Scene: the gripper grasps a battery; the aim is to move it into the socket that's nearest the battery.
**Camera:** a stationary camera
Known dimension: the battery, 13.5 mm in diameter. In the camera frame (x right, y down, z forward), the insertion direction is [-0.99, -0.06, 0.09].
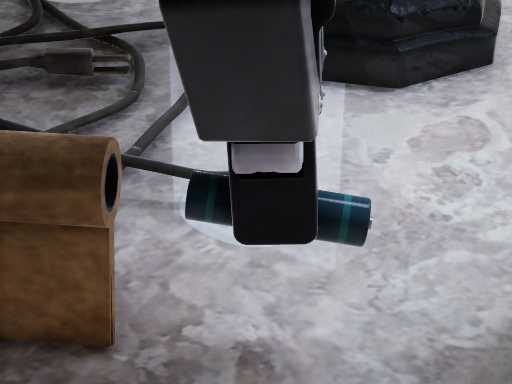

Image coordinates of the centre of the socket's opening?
x=111, y=182
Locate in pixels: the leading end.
x=187, y=194
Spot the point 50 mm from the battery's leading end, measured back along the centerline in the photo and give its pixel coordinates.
x=369, y=223
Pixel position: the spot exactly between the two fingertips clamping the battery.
x=277, y=221
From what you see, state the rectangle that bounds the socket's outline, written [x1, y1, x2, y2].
[105, 156, 117, 209]
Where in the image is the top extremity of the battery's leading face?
x=191, y=169
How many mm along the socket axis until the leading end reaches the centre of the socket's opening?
20 mm
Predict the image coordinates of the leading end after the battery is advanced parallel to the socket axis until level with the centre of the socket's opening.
x=113, y=189
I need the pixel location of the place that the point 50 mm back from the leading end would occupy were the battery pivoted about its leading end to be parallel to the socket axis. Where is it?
x=372, y=206
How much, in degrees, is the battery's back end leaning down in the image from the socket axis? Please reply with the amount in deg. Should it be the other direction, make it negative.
5
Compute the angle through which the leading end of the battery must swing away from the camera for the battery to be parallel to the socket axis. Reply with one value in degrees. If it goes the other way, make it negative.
5
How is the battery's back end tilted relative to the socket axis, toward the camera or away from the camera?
Away
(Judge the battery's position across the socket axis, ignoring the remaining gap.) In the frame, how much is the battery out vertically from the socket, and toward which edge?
2 mm, toward the bottom edge
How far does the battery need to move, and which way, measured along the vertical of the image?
2 mm toward the top
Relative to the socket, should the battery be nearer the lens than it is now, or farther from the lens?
Nearer
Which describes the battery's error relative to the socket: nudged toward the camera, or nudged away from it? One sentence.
It's nudged away from the camera.
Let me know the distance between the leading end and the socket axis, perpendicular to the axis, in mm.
3 mm
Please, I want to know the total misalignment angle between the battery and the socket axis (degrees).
7 degrees
